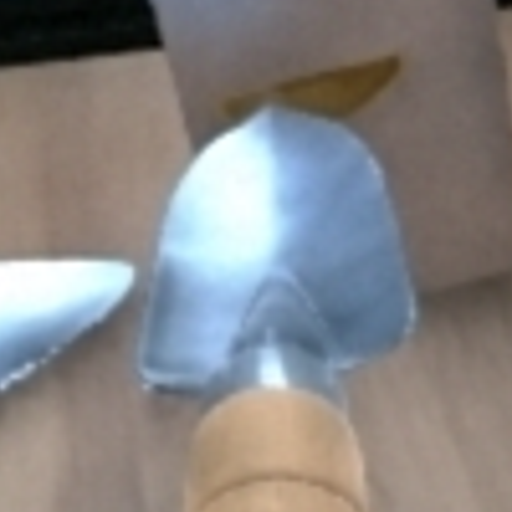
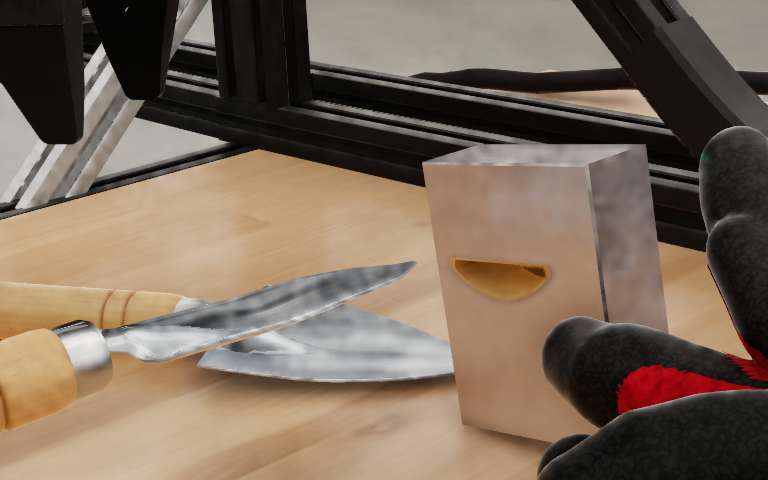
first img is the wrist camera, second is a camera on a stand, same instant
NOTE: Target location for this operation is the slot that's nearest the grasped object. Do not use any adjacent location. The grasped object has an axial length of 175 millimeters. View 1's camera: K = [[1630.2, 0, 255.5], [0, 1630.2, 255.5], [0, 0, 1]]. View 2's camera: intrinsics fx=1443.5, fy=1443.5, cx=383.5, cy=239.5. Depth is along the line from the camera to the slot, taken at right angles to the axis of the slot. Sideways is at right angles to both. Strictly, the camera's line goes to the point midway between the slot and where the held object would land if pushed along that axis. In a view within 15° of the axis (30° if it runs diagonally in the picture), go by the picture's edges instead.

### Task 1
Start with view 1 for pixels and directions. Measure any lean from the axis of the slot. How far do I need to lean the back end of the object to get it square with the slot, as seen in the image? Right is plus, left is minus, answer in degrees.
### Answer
8.1°
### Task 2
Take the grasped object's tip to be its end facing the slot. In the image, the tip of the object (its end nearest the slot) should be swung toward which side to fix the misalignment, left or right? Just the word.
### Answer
left
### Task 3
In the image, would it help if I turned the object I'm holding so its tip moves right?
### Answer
No
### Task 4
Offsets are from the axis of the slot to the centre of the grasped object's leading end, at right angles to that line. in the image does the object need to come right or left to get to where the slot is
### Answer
right
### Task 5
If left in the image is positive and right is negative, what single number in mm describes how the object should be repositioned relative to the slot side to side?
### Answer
-6.5 mm
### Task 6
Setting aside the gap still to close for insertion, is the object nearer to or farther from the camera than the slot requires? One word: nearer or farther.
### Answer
nearer
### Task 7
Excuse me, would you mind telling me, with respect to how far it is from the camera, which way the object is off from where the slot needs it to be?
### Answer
Too near the camera
